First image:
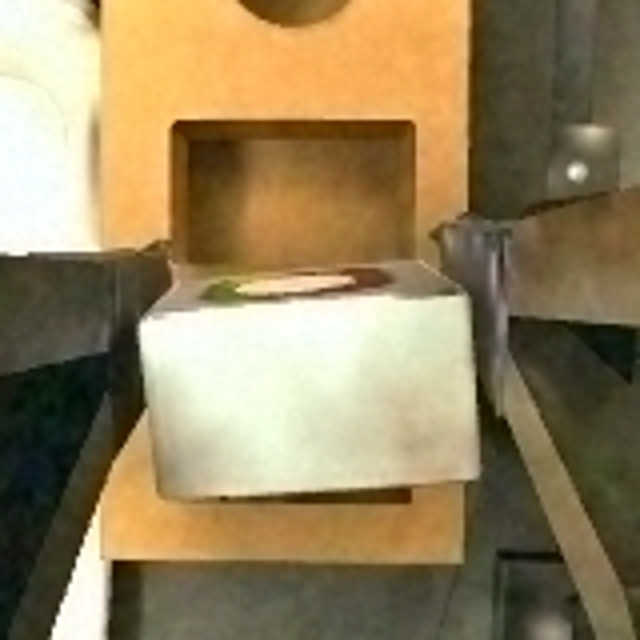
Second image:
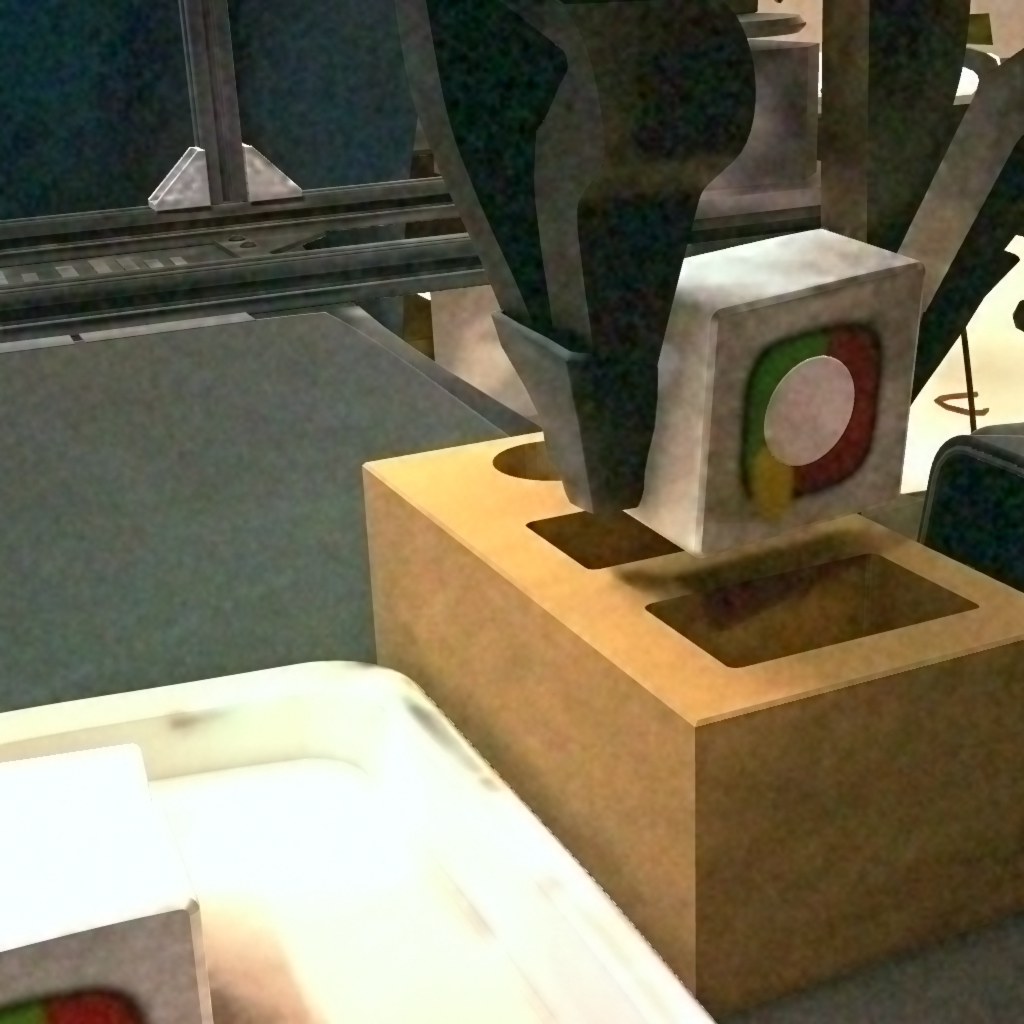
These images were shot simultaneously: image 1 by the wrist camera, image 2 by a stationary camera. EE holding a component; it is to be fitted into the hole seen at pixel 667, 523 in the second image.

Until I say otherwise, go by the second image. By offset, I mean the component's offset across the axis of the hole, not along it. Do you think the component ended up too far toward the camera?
Yes

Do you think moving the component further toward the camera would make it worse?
Yes

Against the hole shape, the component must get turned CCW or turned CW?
CW

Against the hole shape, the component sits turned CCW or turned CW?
CCW

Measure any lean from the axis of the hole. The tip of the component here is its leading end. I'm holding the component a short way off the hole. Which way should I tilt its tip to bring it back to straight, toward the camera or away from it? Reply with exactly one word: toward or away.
toward

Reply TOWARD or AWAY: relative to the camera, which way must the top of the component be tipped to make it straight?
AWAY

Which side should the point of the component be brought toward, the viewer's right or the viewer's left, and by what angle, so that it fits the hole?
The viewer's right, 2°

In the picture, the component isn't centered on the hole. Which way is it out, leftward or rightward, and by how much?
Rightward, 13.5 mm

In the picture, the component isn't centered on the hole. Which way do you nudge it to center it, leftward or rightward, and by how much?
Leftward, 13.5 mm

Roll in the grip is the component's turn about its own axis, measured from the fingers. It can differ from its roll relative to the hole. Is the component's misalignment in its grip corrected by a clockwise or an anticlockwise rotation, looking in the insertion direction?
Clockwise

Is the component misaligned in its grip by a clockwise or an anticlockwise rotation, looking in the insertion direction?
Anticlockwise
